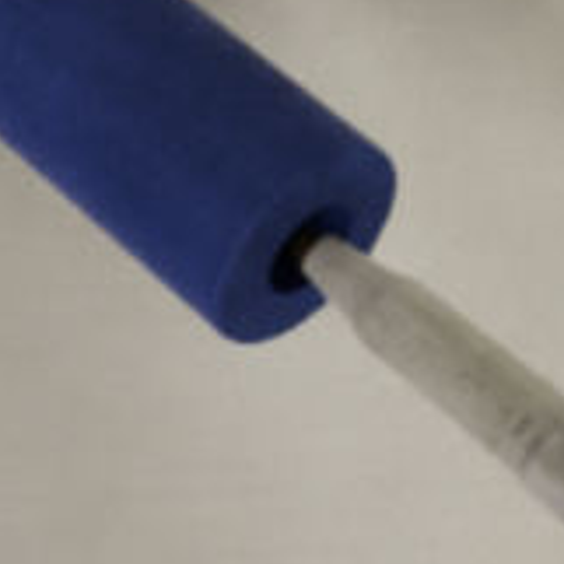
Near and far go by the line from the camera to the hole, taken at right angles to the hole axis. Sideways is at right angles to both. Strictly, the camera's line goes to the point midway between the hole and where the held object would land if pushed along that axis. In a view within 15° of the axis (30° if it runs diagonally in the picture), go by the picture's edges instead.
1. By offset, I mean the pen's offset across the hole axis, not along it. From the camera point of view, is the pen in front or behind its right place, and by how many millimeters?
In front, 5.6 mm
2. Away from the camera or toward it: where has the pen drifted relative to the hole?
Toward it
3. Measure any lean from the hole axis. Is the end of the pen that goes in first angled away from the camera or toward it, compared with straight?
toward
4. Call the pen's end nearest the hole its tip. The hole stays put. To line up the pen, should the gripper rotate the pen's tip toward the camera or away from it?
Rotate the tip 5° away from the camera.
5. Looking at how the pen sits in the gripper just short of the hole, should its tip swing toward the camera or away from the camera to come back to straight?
Its tip should swing 5° away from the camera.
